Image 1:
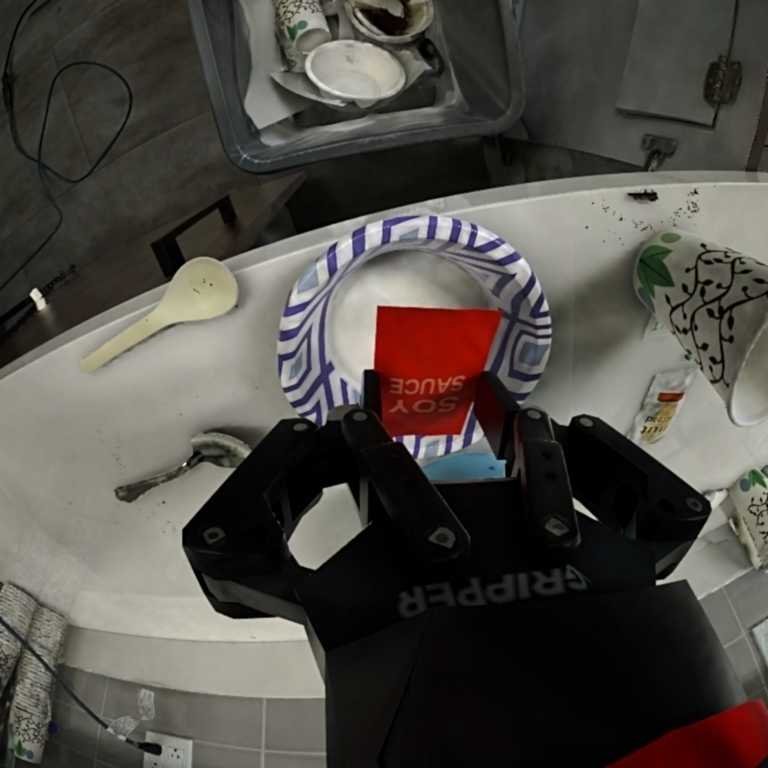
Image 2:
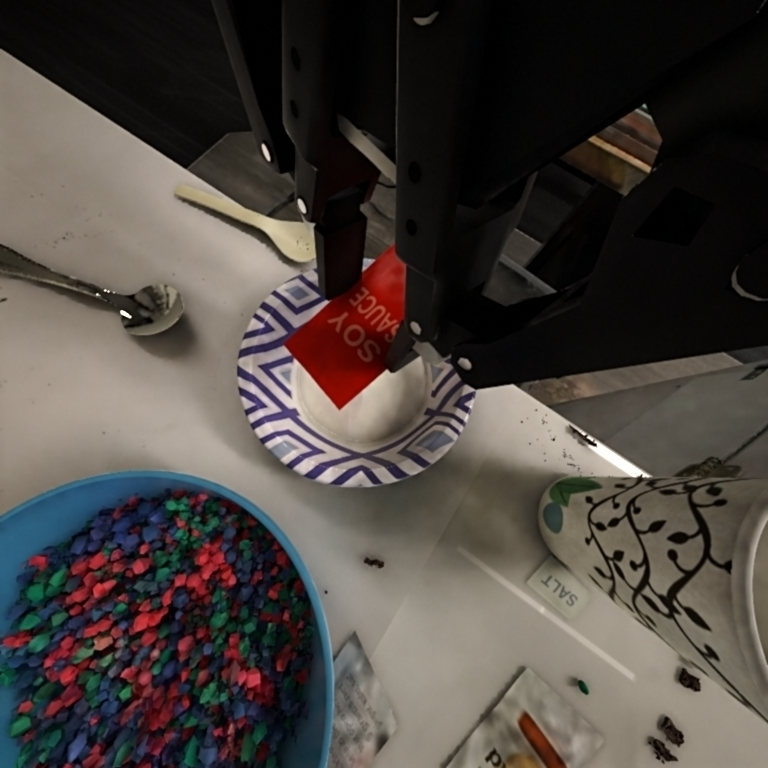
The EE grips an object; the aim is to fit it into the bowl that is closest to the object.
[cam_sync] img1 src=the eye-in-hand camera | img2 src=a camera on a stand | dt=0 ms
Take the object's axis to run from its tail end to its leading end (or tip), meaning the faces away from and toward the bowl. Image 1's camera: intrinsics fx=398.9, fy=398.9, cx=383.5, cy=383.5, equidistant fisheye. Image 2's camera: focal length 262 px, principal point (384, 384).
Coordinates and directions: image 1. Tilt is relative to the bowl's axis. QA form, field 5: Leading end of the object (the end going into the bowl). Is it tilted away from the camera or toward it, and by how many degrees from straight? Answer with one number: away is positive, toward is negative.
-14°
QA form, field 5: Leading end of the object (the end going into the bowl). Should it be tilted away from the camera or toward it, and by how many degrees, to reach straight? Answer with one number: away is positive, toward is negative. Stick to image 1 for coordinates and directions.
14°
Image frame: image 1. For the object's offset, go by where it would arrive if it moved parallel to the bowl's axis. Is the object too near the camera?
Yes
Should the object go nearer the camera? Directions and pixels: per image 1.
No
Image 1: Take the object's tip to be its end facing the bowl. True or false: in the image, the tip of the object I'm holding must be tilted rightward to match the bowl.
False
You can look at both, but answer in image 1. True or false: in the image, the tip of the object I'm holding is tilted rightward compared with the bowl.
True
